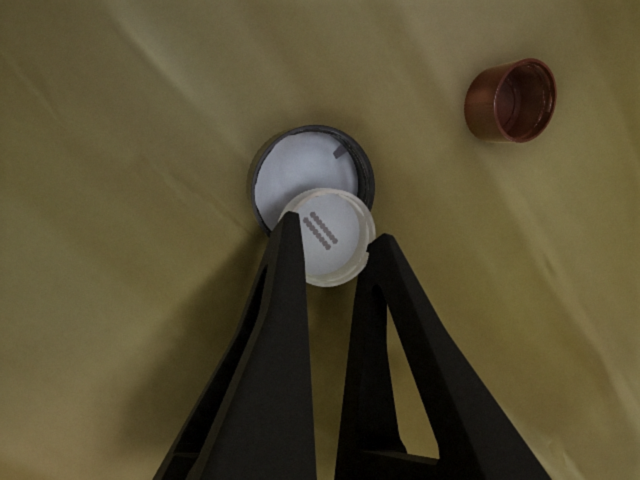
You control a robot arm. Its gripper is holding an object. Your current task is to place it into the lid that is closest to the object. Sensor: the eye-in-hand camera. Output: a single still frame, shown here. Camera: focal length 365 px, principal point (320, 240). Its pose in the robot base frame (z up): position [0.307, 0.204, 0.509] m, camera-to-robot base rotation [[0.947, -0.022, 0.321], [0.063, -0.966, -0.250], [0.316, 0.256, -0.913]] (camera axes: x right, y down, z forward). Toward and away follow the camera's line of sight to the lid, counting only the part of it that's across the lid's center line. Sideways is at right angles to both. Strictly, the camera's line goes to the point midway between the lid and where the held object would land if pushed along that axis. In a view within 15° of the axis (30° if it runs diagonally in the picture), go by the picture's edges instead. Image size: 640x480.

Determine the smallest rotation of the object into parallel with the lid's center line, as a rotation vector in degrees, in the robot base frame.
[5, 0, 0]
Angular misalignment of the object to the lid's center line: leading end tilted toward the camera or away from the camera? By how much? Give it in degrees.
Away, 3°
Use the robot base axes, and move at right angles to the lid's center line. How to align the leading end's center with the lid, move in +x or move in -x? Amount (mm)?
-x, 1 mm
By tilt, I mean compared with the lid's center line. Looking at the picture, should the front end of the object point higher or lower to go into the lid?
higher
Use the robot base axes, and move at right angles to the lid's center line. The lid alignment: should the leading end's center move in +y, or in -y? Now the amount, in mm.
+y, 13 mm
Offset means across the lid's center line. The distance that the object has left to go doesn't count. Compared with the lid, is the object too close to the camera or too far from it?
Too far
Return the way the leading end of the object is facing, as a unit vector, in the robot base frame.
[0.00, -0.08, -1.00]
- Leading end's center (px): (319, 233)
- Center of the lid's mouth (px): (316, 192)
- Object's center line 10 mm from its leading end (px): (330, 238)
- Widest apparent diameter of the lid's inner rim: 125 px
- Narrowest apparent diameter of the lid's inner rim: 116 px
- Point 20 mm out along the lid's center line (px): (338, 202)
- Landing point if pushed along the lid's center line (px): (316, 231)
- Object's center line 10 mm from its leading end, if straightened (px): (330, 241)
